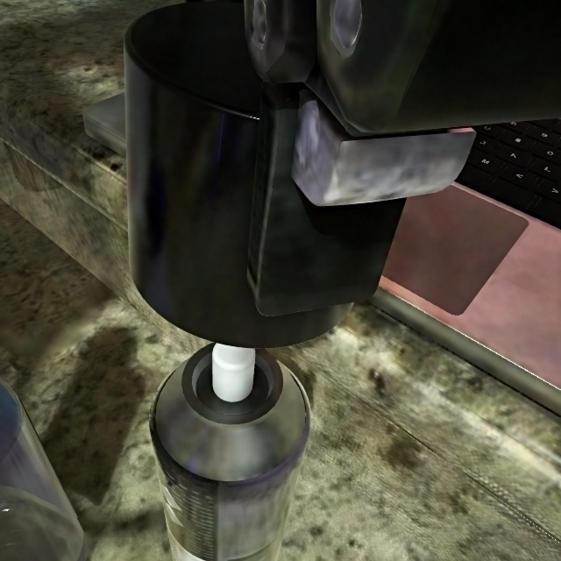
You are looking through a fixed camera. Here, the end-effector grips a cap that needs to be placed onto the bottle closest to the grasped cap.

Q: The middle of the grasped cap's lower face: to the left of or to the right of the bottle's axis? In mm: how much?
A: right, 2.2 mm
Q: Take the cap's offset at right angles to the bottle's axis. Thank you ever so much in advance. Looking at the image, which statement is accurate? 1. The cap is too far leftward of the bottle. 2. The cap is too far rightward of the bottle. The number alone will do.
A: 2
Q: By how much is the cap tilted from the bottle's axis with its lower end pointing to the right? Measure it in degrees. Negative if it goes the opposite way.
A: -5
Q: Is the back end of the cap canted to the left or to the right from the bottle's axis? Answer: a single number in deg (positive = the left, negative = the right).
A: -5
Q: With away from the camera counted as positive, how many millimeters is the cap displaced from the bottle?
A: -1.8 mm
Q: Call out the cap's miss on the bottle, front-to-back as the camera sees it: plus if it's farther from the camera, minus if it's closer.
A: -1.8 mm
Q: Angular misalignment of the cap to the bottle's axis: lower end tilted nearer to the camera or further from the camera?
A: nearer
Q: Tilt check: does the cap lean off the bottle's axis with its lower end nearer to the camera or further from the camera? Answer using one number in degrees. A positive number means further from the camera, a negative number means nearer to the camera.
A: -2
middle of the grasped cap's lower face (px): (247, 260)
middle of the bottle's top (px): (234, 350)
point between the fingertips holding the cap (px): (260, 213)
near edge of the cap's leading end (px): (244, 348)
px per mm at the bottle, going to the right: 3.6
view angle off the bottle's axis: 37 degrees
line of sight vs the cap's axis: 50 degrees
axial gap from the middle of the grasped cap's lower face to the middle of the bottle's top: 35.7 mm
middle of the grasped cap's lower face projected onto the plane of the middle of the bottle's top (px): (241, 355)
